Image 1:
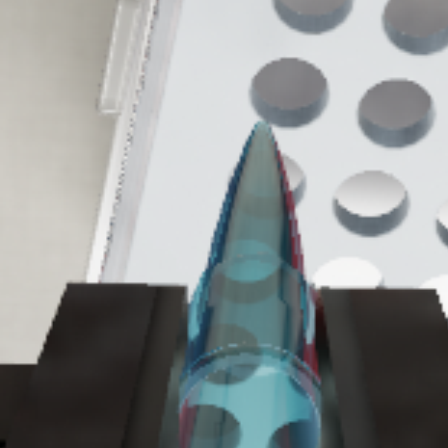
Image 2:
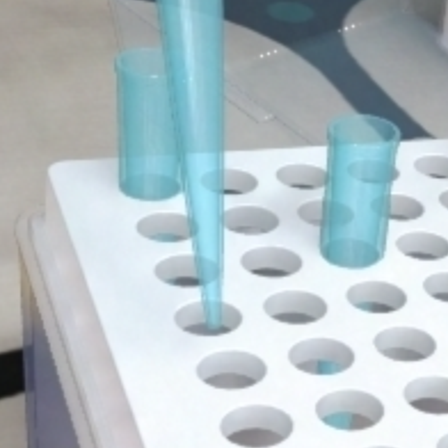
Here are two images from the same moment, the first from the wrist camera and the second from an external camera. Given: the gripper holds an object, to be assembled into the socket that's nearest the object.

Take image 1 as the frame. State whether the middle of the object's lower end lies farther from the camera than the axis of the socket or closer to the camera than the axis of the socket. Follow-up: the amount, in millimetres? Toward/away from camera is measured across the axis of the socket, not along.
0 mm
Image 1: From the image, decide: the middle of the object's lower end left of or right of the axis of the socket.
left
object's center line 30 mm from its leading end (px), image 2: (194, 65)
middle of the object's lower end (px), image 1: (262, 127)
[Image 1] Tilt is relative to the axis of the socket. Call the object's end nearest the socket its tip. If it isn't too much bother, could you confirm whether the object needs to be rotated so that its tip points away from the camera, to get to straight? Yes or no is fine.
No
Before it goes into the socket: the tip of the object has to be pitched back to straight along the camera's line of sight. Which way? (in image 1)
Toward the lens
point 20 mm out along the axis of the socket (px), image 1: (288, 204)
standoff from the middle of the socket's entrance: 7 mm
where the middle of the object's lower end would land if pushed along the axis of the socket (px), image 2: (210, 373)
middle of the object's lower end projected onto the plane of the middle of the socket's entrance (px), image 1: (263, 92)
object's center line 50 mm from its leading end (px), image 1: (254, 304)
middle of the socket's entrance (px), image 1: (289, 93)
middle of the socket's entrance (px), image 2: (231, 368)
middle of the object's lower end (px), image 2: (214, 325)
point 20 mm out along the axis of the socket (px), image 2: (242, 224)
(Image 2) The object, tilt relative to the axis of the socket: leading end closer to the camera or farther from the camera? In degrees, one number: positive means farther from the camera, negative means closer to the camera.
-14.6
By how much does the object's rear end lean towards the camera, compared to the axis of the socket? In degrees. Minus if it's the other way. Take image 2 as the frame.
-14.6
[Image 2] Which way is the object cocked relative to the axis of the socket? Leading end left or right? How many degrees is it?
right, 7.2°
